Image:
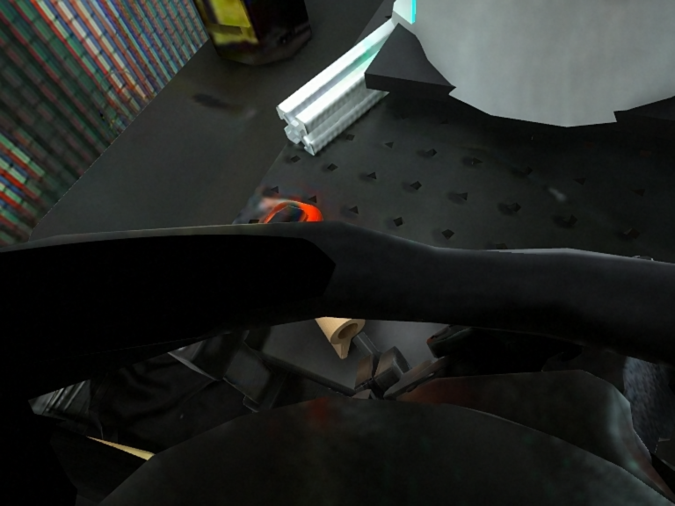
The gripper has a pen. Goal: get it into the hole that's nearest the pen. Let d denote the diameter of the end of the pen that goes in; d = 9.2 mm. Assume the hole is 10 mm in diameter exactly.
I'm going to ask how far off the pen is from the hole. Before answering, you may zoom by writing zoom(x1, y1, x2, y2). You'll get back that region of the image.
zoom(290, 290, 390, 390)
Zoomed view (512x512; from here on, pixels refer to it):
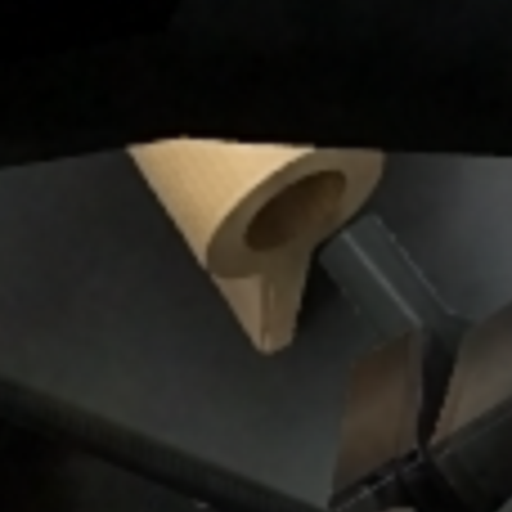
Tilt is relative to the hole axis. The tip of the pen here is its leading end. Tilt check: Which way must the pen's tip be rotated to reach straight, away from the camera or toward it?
The tip must be rotated 13° away from the camera.
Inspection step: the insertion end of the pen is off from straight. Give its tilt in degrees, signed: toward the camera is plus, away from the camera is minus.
13°
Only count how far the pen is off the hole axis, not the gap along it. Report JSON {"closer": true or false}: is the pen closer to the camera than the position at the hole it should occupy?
{"closer": false}
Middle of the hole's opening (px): (295, 210)
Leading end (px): (346, 235)
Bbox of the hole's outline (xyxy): [243, 169, 347, 250]
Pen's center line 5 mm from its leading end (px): (382, 284)
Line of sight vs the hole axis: 67 deg
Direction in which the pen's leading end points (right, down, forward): [-0.59, -0.74, 0.33]
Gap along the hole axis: 3.1 mm
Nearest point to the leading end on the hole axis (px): (315, 239)
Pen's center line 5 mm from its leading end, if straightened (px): (379, 282)
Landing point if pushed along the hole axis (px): (326, 207)
